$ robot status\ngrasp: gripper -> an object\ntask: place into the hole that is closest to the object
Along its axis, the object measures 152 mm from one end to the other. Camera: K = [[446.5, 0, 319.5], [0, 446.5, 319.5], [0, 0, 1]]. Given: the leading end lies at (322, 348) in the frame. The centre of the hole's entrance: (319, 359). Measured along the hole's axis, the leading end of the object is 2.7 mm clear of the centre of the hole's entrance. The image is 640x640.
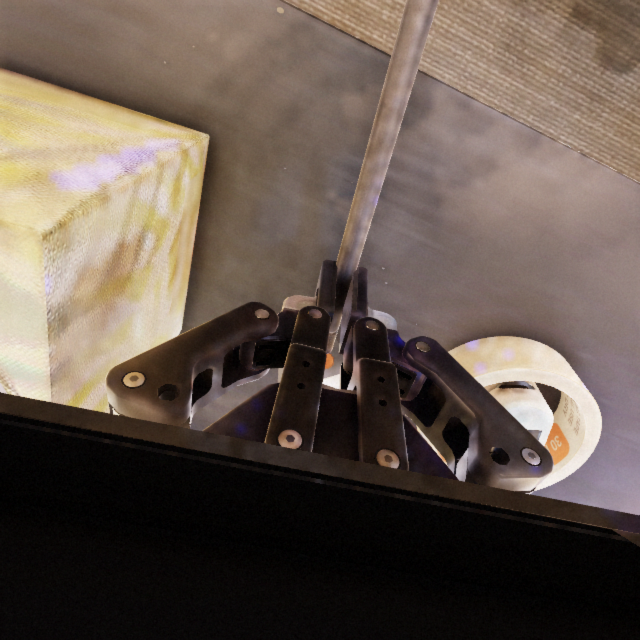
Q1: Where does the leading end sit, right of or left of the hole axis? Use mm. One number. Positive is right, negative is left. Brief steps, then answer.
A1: Leading end at (322, 348), hole at (319, 359)
Gap along the axis ≈ 2.7 mm
Pushed straight in, it lands at (322, 352)
Its miss has a component of 1.2 px right
Scale that way ≈ 2.01 px/mm
Offset = 1.2 / 2.01 = 0.6 mm
Final answer: 0.6
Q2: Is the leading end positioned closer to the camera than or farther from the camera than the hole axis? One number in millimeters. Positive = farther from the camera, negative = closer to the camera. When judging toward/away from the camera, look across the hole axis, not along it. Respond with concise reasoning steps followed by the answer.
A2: Leading end at (322, 348), hole at (319, 359)
Gap along the axis ≈ 2.7 mm
Pushed straight in, it lands at (322, 352)
Its miss has a component of 7.1 px farther from the camera
Scale that way ≈ 1.48 px/mm
Offset = 7.1 / 1.48 = 4.8 mm
Final answer: 4.8
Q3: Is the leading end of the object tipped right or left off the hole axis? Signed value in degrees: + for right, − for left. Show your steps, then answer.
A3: Leading end at (322, 348)
50 mm back along its center line: (346, 266)
If it were straight, that would be at (335, 267)
The difference has a component of 10.9 px right
At about 2.36 px/mm, that's 10.9 / 2.36 = 4.6 mm
Its back end leans asin(4.6 / 50) = 5° that way, so its leading end points left
Final answer: -5
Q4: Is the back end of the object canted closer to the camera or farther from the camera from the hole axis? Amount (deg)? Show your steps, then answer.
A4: If it were straight, the object would be seen about 44° from end-on
It's seen about 47° from end-on
Its back end leans 47 - 44 = 3° farther from the camera, so its leading end points closer to the camera
Final answer: 3 degrees farther
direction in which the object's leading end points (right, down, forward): [-0.20, 0.74, 0.64]
